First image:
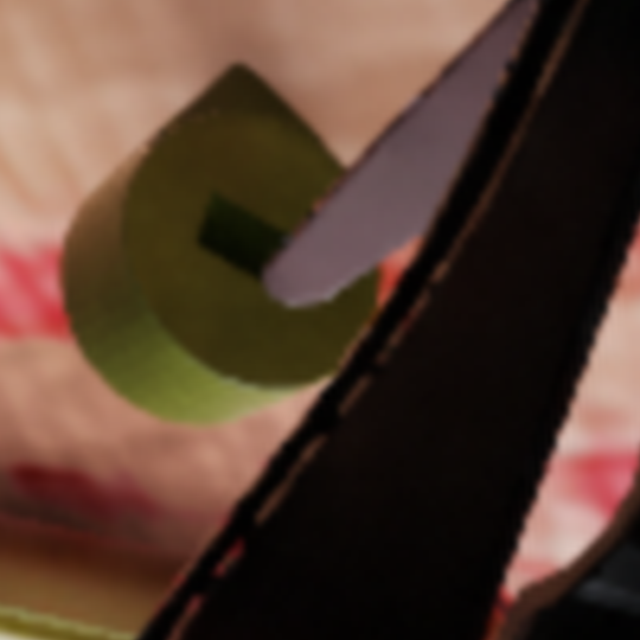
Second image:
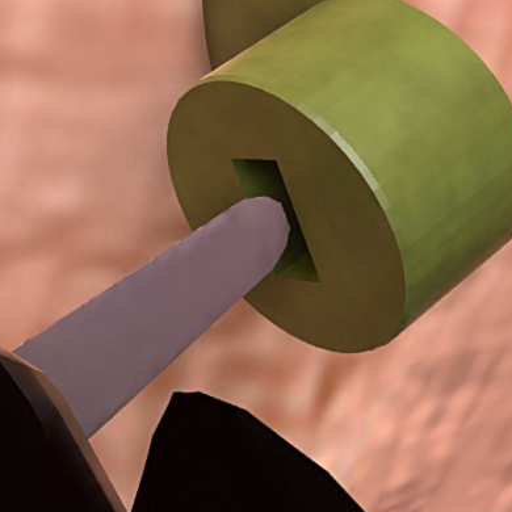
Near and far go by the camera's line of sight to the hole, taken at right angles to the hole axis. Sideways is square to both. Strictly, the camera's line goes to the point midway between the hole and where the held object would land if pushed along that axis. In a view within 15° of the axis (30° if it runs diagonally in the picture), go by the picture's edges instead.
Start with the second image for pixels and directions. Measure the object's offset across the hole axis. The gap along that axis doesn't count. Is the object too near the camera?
Yes
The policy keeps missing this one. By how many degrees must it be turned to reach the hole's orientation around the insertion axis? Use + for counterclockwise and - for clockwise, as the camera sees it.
-6°
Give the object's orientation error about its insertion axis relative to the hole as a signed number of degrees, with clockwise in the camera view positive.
-6°
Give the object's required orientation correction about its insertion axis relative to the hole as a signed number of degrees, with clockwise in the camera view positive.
6°
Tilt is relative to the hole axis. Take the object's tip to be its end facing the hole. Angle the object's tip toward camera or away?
away
